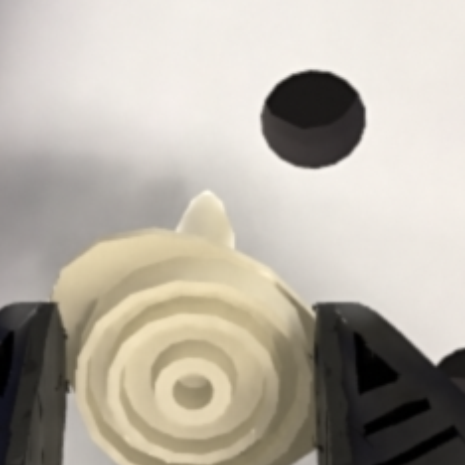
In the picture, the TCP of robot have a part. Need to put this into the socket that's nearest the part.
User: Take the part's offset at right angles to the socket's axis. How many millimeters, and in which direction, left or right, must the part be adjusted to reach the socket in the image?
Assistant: 10.1 mm, right

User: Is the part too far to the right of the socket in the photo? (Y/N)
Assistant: N

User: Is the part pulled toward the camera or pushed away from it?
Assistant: pushed

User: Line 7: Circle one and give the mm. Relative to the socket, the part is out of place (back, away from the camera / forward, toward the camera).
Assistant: Back, away from the camera, 3.2 mm
